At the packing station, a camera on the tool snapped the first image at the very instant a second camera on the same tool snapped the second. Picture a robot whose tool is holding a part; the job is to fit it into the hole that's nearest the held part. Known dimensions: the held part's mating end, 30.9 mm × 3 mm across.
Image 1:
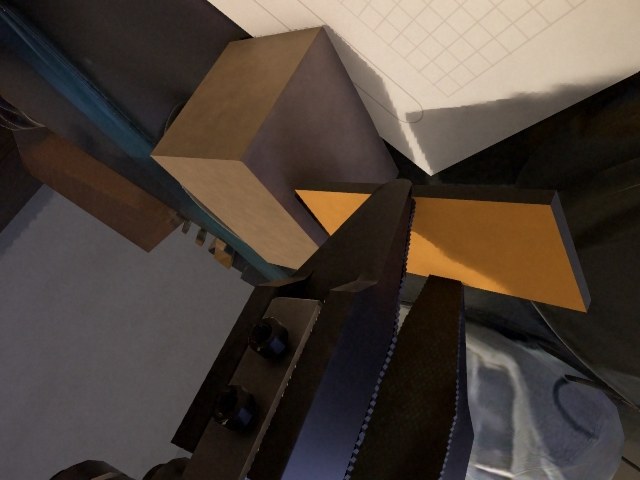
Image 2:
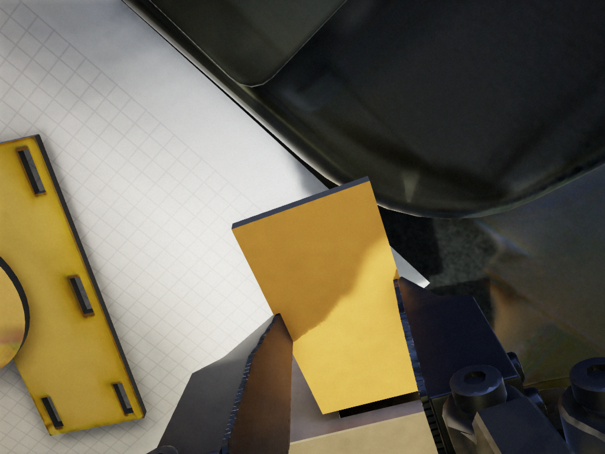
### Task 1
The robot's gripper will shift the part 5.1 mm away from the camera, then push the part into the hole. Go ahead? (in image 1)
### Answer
Not yet. Swing the part's back end 8.1° away from the camera, pivoting on its leading end. Roll it 3.8° counterclockwise, as seen from its back end. Then make that move, and slide it straight in.
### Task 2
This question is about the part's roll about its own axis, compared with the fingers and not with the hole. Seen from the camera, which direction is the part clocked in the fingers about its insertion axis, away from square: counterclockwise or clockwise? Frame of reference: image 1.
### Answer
counterclockwise
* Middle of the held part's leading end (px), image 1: [325, 222]
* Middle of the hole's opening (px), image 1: [324, 224]
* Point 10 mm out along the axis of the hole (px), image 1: [354, 228]
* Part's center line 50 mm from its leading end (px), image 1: [508, 250]
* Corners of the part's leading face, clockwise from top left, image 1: [297, 180], [354, 250], [349, 259], [290, 189]
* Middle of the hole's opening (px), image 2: [394, 400]
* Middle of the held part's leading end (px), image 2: [377, 398]
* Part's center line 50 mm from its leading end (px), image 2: [317, 245]
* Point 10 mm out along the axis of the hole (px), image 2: [388, 371]
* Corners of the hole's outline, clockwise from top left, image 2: [338, 409], [448, 383], [452, 391], [339, 418]
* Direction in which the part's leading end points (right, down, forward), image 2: [0.33, 0.84, 0.43]
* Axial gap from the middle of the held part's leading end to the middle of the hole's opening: 3.8 mm
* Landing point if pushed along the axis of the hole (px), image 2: [379, 409]
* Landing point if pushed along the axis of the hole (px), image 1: [314, 220]
